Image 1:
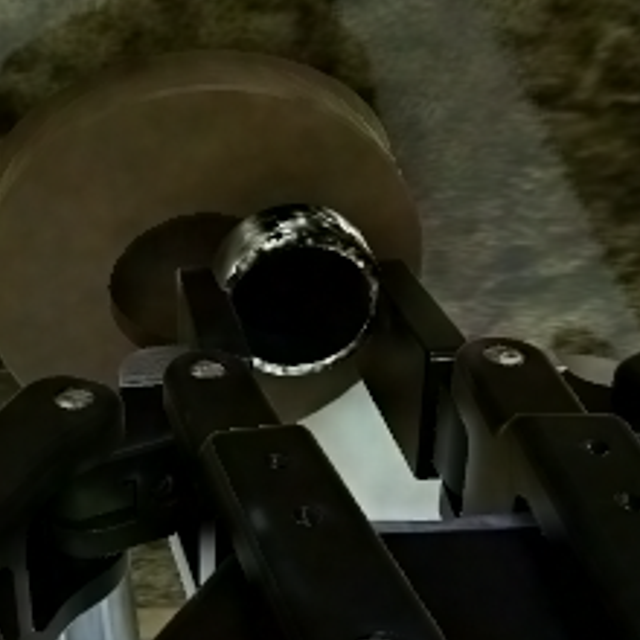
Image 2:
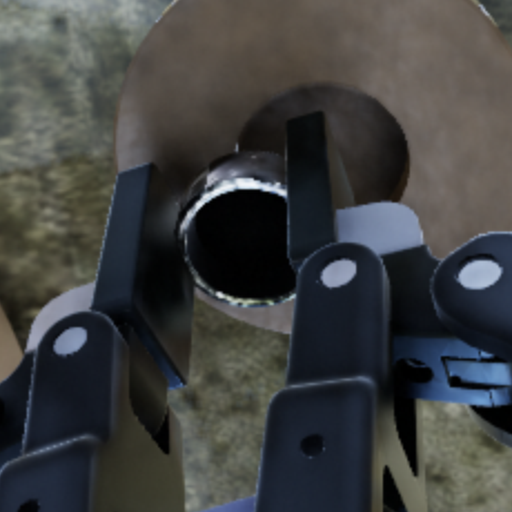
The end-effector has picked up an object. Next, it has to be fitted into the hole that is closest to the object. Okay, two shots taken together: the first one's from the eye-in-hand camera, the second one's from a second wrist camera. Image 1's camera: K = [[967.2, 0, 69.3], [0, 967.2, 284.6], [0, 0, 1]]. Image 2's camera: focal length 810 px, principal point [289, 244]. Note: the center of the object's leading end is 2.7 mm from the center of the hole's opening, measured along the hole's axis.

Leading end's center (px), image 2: [253, 215]
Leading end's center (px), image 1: [288, 273]
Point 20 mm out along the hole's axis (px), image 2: [320, 216]
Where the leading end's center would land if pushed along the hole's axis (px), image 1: [285, 265]
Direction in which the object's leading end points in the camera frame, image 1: [0.01, -0.53, 0.85]
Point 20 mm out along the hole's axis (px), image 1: [214, 362]
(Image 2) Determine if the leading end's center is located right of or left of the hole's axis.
Left
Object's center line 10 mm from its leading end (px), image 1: [298, 305]
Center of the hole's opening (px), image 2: [321, 167]
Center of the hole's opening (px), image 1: [199, 291]
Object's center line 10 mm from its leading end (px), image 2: [251, 243]
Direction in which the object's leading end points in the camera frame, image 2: [0.01, -0.54, 0.84]
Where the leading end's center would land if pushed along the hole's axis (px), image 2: [255, 209]
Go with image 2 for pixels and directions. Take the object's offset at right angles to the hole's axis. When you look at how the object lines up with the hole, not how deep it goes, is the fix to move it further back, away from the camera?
No
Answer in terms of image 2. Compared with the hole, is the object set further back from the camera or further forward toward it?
Further back
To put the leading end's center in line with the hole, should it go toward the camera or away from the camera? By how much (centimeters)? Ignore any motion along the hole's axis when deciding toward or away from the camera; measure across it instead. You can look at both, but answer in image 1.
Away, 0.07 cm
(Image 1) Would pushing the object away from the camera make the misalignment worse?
No
